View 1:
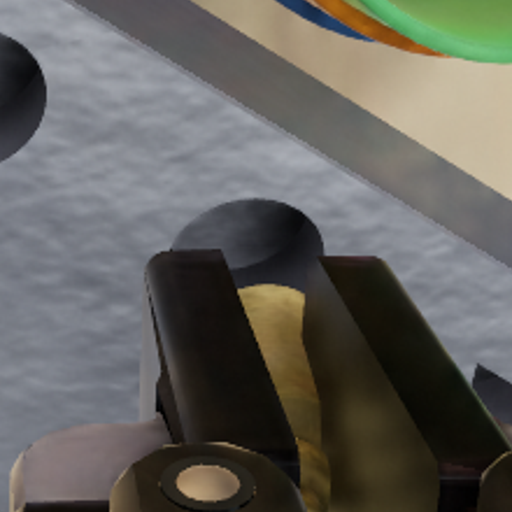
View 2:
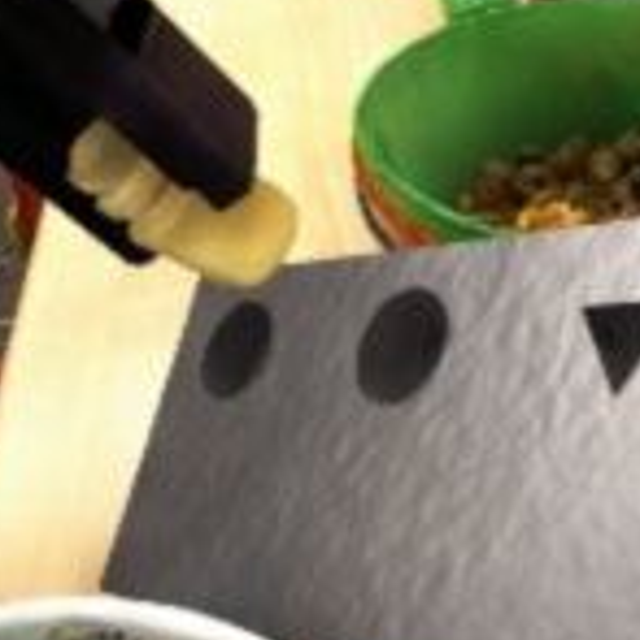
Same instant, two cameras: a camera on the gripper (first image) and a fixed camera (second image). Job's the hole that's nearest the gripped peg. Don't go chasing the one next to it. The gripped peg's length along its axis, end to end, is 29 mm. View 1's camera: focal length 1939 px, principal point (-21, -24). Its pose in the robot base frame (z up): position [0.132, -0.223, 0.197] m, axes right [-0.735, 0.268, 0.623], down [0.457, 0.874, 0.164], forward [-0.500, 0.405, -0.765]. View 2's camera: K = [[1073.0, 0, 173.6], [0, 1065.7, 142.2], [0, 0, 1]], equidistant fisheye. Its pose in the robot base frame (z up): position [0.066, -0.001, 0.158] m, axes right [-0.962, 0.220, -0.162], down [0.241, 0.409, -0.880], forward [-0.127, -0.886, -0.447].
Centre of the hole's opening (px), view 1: (244, 265)
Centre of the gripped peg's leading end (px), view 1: (257, 337)
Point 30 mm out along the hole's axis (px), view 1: (279, 467)
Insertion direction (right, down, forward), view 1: [0.01, -0.47, 0.88]
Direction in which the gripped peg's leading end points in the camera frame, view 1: [0.07, -0.47, 0.88]
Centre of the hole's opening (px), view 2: (400, 345)
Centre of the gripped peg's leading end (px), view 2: (268, 242)
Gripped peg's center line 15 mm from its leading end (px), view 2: (177, 195)
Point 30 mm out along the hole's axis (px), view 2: (242, 255)
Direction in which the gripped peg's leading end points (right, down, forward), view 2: [0.79, 0.44, 0.43]
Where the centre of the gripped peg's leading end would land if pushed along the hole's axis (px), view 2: (377, 307)
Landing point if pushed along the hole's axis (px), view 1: (233, 198)
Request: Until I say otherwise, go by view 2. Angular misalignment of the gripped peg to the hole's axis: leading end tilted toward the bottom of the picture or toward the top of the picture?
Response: Up
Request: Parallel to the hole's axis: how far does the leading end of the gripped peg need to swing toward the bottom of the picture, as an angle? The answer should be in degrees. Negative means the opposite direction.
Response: 3
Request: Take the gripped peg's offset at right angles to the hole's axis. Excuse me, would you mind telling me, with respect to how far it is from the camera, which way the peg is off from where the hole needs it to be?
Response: Too far from the camera
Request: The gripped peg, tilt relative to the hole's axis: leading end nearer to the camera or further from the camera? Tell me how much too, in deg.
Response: 2° nearer
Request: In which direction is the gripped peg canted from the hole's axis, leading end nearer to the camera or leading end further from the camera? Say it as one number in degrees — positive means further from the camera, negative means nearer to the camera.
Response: -2
